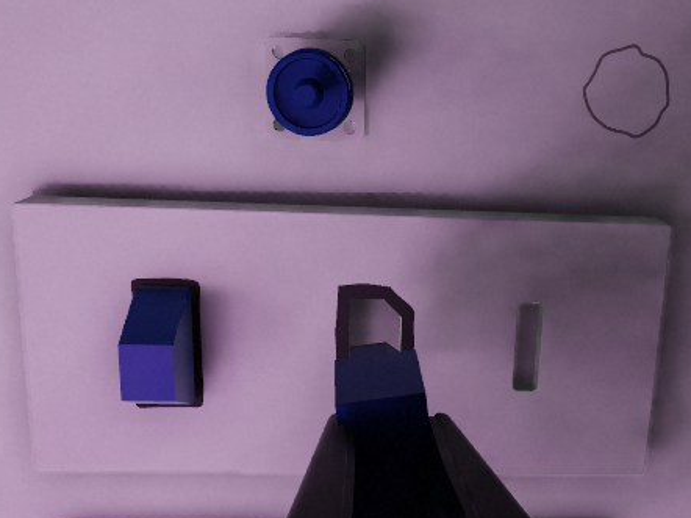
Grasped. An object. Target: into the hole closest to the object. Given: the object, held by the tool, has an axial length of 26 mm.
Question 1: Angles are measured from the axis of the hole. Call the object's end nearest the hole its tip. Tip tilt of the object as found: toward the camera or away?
As found, the tip is tilted 4° toward the camera.

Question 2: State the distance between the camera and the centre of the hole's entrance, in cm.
17.5 cm

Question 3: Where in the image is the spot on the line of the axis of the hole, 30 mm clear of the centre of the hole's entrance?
(377, 402)

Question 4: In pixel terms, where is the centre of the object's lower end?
(380, 391)

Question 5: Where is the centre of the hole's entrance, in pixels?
(375, 347)

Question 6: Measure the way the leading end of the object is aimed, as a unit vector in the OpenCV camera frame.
[-0.12, -0.35, 0.93]

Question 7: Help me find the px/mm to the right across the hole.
5.5

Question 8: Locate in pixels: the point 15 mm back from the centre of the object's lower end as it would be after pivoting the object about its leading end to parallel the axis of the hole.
(382, 426)

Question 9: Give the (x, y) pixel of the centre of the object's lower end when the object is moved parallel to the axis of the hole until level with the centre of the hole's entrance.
(377, 347)
